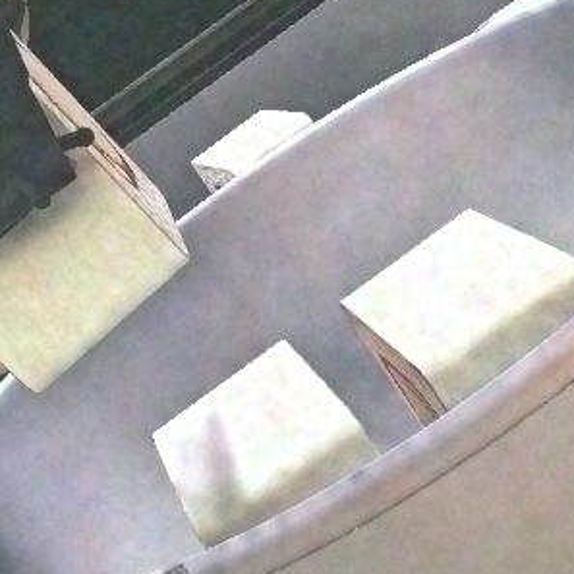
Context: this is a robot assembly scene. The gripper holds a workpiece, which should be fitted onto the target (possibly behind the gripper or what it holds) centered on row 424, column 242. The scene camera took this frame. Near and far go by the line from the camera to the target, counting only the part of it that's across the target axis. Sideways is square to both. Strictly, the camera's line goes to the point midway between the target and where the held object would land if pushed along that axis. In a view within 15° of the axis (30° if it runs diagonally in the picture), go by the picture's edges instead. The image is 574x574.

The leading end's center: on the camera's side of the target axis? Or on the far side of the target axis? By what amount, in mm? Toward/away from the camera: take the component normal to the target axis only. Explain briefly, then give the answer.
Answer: Leading end at (266, 331), target at (242, 424)
Gap along the axis ≈ 6.4 mm
Pushed straight on, it lands at (296, 372)
Its miss has a component of 10.2 px away from the camera
Scale that way ≈ 2.87 px/mm
Offset = 10.2 / 2.87 = 3.6 mm
Answer: far side, 3.6 mm
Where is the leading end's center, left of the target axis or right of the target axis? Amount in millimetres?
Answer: right, 8.8 mm
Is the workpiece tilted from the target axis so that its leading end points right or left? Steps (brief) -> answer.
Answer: Leading end at (266, 331)
30 mm back along its center line: (86, 138)
If it were straight, that would be at (113, 117)
The difference has a component of 33.5 px left
At about 9.14 px/mm, that's 33.5 / 9.14 = 3.7 mm
Its rear end leans asin(3.7 / 30) = 7° that way, so its leading end points right
Answer: right
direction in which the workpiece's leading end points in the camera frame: [0.61, 0.67, 0.42]
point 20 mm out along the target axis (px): (140, 289)
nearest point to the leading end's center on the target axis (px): (210, 383)
